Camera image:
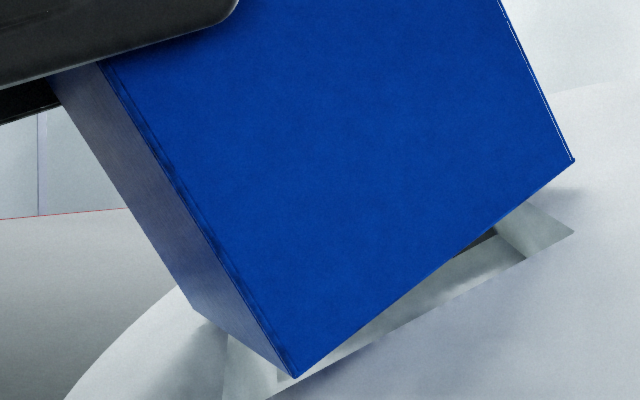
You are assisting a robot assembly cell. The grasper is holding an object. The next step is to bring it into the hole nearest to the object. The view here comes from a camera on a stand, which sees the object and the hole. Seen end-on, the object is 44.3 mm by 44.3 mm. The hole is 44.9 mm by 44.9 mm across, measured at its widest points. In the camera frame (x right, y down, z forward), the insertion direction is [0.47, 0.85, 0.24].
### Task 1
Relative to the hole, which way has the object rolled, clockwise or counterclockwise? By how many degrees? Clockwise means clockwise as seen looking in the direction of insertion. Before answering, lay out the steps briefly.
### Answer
Across its leading end, its midline runs from (233, 338) to (471, 164)
Matched to the hole, that would run from (225, 319) to (498, 169)
So it's rolled about 22° counterclockwise
=> 22° counterclockwise
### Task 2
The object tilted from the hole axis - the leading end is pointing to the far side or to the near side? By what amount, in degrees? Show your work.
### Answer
If it were straight, the object would be seen about 71° from end-on
It's seen about 72° from end-on
Its back end leans 72 - 71 = 1° to the far side, so its leading end points to the near side
=> 1° to the near side
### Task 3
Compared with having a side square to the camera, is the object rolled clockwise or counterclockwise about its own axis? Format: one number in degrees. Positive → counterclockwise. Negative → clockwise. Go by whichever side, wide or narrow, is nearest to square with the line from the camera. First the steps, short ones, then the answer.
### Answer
Across its leading end, its midline runs from (233, 338) to (471, 164)
Square to the camera, that would run from (225, 320) to (497, 168)
So it's rolled about 21° counterclockwise
=> 21
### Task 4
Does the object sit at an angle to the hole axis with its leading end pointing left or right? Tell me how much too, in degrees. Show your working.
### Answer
Leading end at (360, 245)
30 mm back along its center line: (255, 56)
If it were straight, that would be at (255, 55)
The difference has a component of 0.9 px left
At about 7.58 px/mm, that's 0.9 / 7.58 = 0.1 mm
Its back end leans asin(0.1 / 30) = 0° that way
=> 0°
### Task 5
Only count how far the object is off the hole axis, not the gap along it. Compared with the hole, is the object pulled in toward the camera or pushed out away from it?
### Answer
Pushed out
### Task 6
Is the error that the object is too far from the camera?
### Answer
Yes
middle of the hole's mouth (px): (365, 264)
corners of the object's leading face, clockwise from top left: (192, 310), (398, 167), (578, 160), (295, 381)
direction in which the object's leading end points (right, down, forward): [0.48, 0.85, 0.23]
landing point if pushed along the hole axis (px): (369, 260)
